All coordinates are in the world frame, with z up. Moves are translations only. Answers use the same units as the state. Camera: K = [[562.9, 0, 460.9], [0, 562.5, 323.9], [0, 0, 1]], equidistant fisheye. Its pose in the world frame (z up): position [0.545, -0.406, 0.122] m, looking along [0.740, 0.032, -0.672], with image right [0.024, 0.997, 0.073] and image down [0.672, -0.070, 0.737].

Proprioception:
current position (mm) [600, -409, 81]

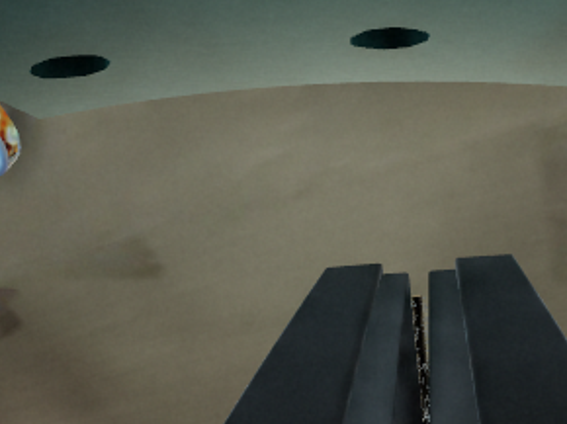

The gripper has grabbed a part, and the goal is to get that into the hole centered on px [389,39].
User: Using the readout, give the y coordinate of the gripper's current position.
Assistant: -409
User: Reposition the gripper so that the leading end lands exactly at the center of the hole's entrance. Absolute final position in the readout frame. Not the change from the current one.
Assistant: [572, -409, 76]
